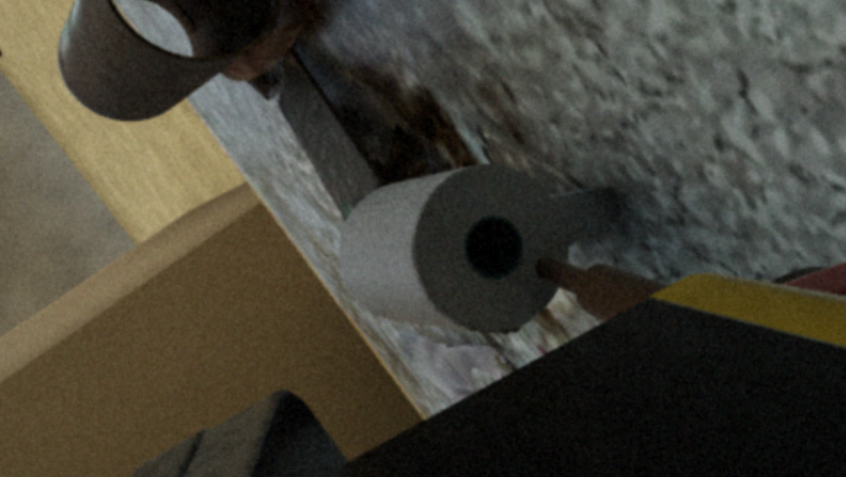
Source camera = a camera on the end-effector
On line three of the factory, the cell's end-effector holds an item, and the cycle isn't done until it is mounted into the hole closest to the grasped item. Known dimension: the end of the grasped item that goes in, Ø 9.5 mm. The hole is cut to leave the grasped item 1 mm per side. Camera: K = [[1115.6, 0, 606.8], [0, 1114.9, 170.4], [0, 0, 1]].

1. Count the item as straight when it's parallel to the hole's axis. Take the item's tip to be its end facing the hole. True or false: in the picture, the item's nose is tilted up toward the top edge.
True
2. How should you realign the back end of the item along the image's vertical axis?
Tilt it up
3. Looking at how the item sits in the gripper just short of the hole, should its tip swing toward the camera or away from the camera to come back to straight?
Its tip should swing 3° toward the camera.
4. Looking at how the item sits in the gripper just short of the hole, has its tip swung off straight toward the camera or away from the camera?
Its tip has swung 3° away from the camera.
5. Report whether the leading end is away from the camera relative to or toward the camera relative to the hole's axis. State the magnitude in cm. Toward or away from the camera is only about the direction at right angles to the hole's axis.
0.9 cm away
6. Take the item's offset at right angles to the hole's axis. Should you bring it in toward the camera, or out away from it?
In toward the camera
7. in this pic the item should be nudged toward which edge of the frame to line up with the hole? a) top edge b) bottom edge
a
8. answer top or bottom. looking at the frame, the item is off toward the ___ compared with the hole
bottom
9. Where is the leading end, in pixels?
(534, 263)
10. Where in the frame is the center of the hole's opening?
(493, 247)
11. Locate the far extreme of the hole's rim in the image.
(520, 246)
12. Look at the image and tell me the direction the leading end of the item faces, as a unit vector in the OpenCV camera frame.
[-0.43, -0.07, 0.90]
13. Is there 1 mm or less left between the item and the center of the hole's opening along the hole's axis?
Yes
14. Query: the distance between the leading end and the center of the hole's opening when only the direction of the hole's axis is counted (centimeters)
0.1
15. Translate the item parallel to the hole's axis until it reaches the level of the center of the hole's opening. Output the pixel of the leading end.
(532, 263)
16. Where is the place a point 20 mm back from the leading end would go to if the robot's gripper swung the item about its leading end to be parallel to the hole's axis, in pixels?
(578, 263)
